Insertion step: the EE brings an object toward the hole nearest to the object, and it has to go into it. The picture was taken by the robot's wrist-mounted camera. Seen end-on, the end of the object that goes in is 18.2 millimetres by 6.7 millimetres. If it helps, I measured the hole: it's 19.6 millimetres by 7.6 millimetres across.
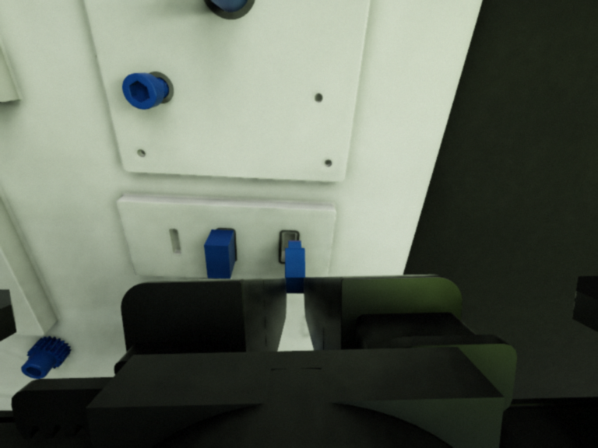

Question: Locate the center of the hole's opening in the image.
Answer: [288, 247]
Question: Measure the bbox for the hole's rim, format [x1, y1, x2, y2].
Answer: [281, 232, 296, 261]
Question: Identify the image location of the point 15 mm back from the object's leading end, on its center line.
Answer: [294, 271]
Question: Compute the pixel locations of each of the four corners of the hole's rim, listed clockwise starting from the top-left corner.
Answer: [282, 232], [296, 233], [294, 261], [281, 261]
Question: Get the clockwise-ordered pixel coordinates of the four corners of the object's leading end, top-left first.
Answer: [288, 240], [301, 240], [299, 268], [287, 268]
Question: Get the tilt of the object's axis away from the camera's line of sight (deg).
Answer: 34 deg
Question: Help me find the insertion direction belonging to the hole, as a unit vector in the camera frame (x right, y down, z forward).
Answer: [-0.02, -0.48, 0.88]
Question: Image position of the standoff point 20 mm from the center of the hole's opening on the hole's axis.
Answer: [288, 269]
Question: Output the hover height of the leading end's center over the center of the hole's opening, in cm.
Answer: 1.0 cm
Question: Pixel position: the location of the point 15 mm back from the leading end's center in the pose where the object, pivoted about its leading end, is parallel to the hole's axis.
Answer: [294, 271]
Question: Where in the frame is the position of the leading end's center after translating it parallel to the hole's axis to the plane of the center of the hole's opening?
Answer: [294, 245]
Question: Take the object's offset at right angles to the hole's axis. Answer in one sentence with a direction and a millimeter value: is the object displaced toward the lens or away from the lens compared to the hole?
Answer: It is displaced 2 mm toward the lens.
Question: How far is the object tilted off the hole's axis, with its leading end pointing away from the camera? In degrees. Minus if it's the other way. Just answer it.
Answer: 1
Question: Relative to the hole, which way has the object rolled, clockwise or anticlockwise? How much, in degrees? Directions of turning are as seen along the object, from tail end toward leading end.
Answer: Anticlockwise, 2 deg
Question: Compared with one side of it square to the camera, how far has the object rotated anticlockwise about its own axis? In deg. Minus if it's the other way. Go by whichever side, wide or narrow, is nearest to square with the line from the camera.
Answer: -2
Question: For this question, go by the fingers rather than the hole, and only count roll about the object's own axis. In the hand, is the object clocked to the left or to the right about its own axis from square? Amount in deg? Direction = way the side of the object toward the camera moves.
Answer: Right, 3 deg
